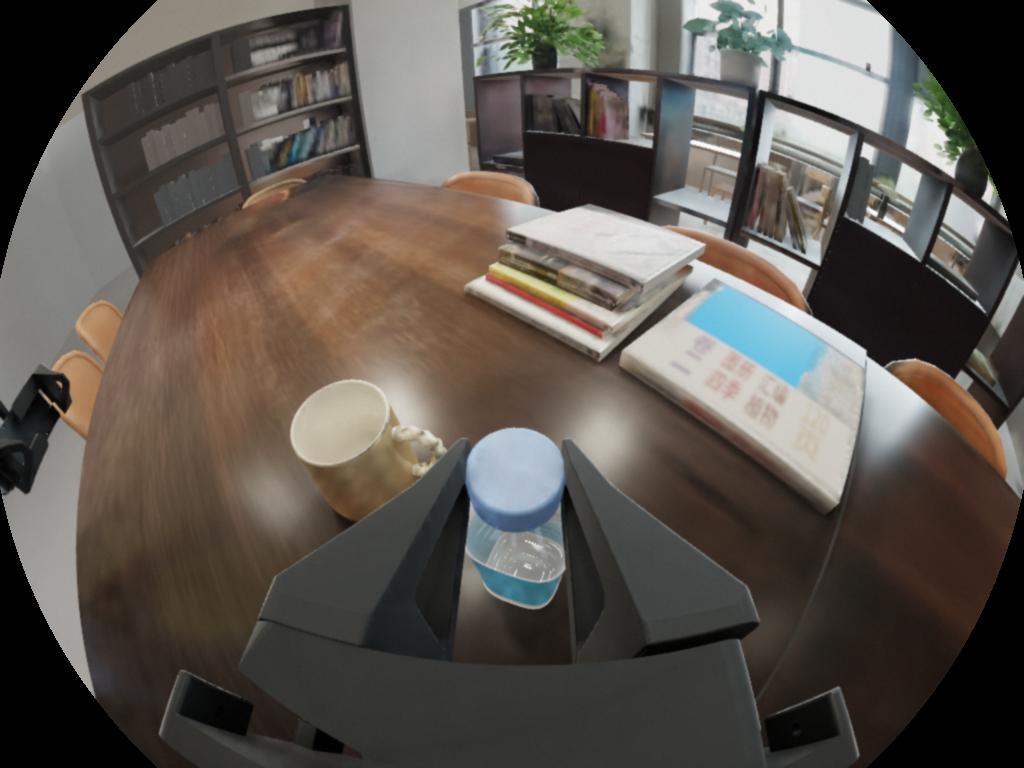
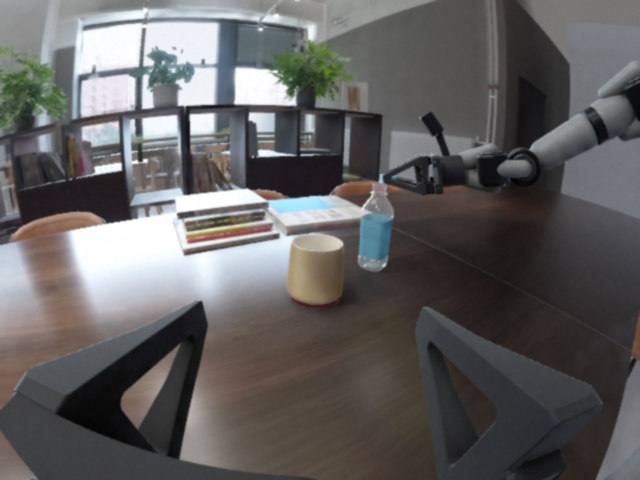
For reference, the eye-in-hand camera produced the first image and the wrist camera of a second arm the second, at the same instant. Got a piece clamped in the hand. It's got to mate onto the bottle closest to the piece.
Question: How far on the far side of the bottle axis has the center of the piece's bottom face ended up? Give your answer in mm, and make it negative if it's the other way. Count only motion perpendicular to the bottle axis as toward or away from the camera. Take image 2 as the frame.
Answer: -3.5
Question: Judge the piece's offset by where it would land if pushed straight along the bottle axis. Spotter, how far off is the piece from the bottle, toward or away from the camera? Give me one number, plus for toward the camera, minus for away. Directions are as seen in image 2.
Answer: +3.5 mm
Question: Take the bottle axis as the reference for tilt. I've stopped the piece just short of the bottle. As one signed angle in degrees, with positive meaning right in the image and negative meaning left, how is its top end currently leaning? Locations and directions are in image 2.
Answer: 4°
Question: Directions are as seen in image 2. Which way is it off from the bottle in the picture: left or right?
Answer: Right
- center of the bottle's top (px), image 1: (524,458)
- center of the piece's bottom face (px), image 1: (515,489)
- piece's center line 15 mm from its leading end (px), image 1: (515,469)
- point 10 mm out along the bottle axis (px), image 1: (523,442)
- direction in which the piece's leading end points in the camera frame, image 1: [0.02, 0.65, 0.76]
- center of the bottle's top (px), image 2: (379,184)
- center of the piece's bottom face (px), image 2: (387,183)
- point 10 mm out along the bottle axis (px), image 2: (380,179)
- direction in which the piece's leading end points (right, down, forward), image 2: [-0.10, 0.93, 0.35]
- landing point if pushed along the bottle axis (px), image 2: (387,185)
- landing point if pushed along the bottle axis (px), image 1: (515,493)
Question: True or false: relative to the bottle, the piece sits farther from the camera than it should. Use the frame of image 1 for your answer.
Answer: False
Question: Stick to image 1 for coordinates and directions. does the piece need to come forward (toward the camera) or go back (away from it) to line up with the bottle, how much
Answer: back, 14.2 mm
